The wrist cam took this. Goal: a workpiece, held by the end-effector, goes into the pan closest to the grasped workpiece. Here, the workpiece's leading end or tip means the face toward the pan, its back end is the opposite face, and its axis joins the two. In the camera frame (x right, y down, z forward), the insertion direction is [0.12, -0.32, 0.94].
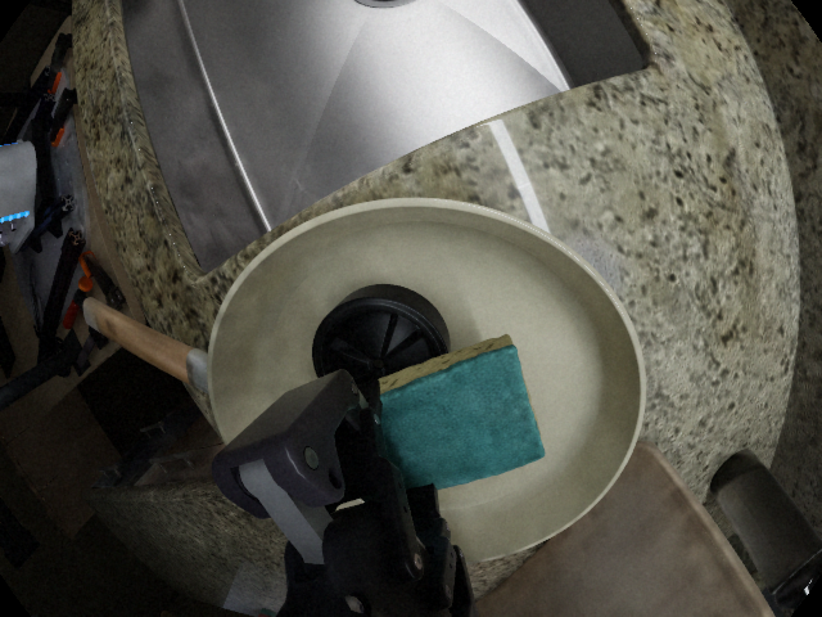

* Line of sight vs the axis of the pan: 43.8 degrees
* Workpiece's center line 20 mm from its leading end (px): (421, 446)
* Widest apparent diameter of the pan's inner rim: 430 px
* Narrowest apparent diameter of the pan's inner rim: 354 px
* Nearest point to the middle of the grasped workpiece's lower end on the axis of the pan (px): (413, 457)
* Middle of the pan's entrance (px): (414, 454)
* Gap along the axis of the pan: 2.4 mm
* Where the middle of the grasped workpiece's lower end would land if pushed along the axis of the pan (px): (425, 419)

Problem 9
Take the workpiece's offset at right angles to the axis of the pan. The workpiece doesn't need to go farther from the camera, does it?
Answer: Yes, it does.

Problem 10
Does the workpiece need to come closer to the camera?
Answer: No.
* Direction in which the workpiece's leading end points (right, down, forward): [0.12, -0.31, 0.94]
